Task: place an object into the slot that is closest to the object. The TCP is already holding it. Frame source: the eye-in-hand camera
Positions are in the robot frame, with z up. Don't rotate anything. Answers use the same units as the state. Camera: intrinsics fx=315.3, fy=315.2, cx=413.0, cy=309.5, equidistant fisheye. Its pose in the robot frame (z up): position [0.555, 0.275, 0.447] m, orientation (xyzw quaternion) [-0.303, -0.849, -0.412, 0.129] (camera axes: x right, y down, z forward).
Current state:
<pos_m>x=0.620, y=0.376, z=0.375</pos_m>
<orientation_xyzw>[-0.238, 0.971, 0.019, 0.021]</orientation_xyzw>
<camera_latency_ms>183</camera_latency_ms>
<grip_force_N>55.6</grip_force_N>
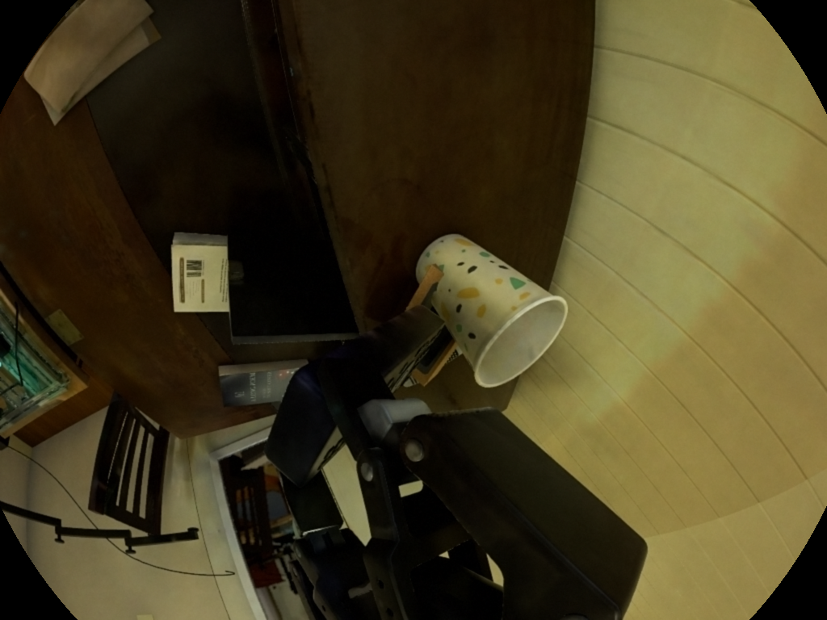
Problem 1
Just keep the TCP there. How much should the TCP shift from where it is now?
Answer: x=0.000, y=0.000, z=0.000
